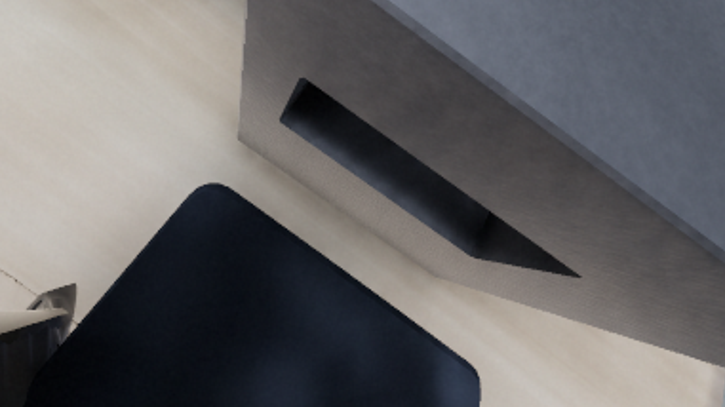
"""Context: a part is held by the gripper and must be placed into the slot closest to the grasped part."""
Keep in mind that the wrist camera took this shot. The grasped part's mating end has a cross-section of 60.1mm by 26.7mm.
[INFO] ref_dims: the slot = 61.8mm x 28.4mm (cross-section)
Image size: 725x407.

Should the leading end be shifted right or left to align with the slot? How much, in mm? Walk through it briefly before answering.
Leading end at (331, 262), slot at (405, 186)
Gap along the axis ≈ 21.4 mm
Pushed straight in, it lands at (382, 172)
Its miss has a component of 27.5 px left
Scale that way ≈ 4.84 px/mm
Offset = 27.5 / 4.84 = 5.7 mm
So: 5.7 mm right
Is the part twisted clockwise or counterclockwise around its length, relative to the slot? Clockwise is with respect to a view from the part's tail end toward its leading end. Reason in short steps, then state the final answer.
Across its leading end, its midline runs from (214, 177) to (437, 338)
Matched to the slot, that would run from (215, 178) to (443, 342)
So it's rolled about 4° clockwise
So: Clockwise
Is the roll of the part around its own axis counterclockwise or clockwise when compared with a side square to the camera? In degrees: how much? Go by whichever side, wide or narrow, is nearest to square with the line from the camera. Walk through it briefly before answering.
Across its leading end, its midline runs from (214, 177) to (437, 338)
Square to the camera, that would run from (223, 185) to (467, 359)
So it's rolled about 23° clockwise
So: 23° clockwise
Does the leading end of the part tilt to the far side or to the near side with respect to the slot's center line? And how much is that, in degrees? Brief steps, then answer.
Leading end at (331, 262)
20 mm back along its center line: (270, 362)
If it were straight, that would be at (273, 366)
The difference has a component of 0.9 px to the far side
At about 1.62 px/mm, that's 0.9 / 1.62 = 0.6 mm
Its tail end leans asin(0.6 / 20) = 2° that way, so its leading end points to the near side
So: 2° to the near side
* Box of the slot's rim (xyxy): [278, 75, 585, 279]
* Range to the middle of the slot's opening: 7.3 cm
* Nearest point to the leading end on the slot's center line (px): (357, 279)
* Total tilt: 3°
